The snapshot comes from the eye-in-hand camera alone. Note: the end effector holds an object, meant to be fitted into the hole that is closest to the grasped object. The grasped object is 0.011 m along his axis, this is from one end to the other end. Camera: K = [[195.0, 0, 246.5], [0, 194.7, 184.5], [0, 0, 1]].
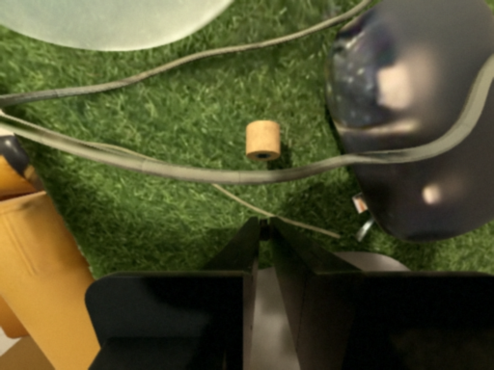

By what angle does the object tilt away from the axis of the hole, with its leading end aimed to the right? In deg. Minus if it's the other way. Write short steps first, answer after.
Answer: Leading end at [263, 218]
10 mm back along its center line: [263, 235]
If it were straight, that would be at [263, 237]
The difference has a component of 0.3 px to the left
At about 1.82 px/mm, that's 0.3 / 1.82 = 0.2 mm
Its tail end leans asin(0.2 / 10) = 1° that way, so its leading end points to the right
Final answer: 1
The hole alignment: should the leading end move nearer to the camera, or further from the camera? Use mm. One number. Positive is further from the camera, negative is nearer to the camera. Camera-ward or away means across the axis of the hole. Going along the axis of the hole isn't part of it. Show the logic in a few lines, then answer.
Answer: Leading end at [263, 218], hole at [262, 156]
Gap along the axis ≈ 34.6 mm
Pushed straight in, it lands at [263, 158]
Its miss has a component of 2.2 px further from the camera
Scale that way ≈ 0.52 px/mm
Offset = 2.2 / 0.52 = 4.2 mm
Final answer: -4.2
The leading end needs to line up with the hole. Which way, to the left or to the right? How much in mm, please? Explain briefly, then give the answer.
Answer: Leading end at [263, 218], hole at [262, 156]
Gap along the axis ≈ 34.6 mm
Pushed straight in, it lands at [263, 158]
Its miss has a component of 0.7 px to the right
Scale that way ≈ 1.76 px/mm
Offset = 0.7 / 1.76 = 0.4 mm
Final answer: 0.4 mm left
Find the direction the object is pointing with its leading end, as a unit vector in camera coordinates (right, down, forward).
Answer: [0.01, -0.99, -0.12]
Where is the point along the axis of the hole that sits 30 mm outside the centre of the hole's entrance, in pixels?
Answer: [262, 209]
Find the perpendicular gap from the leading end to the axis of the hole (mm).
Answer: 4.2
